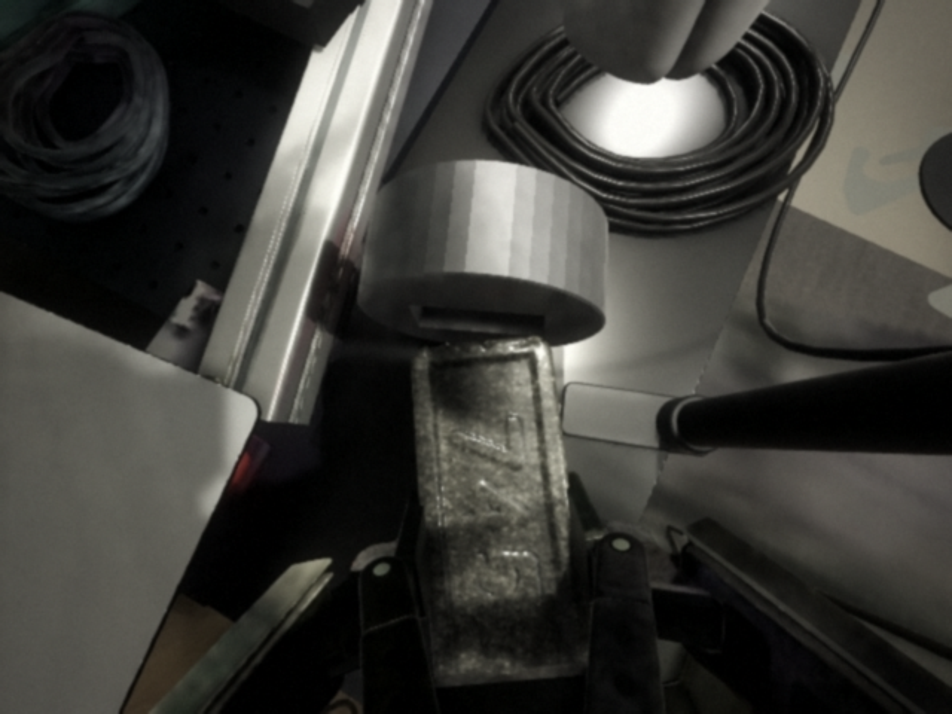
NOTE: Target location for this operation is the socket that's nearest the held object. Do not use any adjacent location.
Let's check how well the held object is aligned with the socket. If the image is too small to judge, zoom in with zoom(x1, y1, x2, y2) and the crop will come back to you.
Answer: zoom(160, 124, 750, 714)
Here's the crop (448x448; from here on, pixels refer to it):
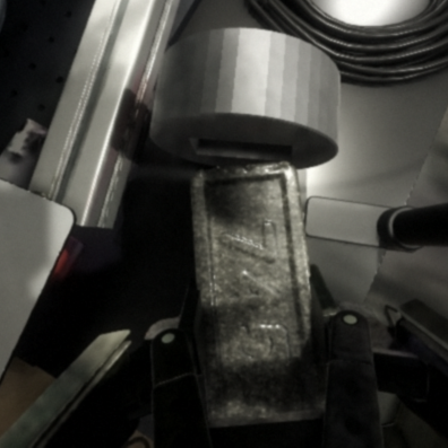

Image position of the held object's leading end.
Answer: (242, 168)

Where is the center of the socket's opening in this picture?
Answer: (242, 150)

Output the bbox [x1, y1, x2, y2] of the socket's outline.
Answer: [186, 137, 299, 161]

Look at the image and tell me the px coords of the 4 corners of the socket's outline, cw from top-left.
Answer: (186, 137), (299, 146), (291, 161), (196, 154)

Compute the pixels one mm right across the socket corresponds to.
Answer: 2.0

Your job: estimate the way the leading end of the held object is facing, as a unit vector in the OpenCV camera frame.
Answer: [-0.10, -0.97, 0.20]

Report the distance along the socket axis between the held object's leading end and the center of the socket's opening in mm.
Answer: 8.9 mm

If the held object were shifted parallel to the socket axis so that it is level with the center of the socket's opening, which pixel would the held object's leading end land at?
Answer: (243, 151)

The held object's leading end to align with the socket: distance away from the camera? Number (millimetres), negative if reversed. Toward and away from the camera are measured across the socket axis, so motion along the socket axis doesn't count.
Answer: -2.0

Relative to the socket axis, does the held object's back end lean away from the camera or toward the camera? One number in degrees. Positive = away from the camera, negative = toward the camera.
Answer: 0

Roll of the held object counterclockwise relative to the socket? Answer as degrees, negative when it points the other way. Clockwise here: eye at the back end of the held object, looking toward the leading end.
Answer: +1

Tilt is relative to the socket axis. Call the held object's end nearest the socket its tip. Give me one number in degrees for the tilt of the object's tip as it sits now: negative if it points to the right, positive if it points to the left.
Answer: +11°

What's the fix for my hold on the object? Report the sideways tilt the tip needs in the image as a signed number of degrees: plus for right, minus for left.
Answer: 11°
